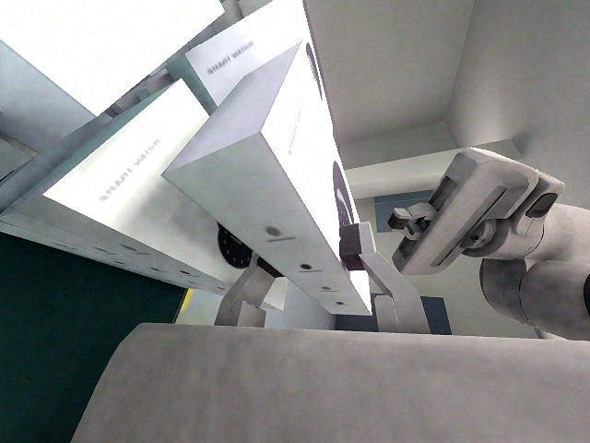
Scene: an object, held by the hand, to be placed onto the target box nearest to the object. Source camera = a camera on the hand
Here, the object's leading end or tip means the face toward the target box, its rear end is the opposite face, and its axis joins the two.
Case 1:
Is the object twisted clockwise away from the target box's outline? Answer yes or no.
Yes
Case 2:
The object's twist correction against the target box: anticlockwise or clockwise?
The twist correction is anticlockwise.
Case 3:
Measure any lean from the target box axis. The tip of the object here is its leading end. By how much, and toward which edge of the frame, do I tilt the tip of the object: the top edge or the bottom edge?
4° toward the top edge
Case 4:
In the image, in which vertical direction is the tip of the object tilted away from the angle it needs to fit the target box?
Down
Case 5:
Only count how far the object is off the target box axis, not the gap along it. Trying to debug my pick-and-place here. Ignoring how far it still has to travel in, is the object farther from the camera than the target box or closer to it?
Farther
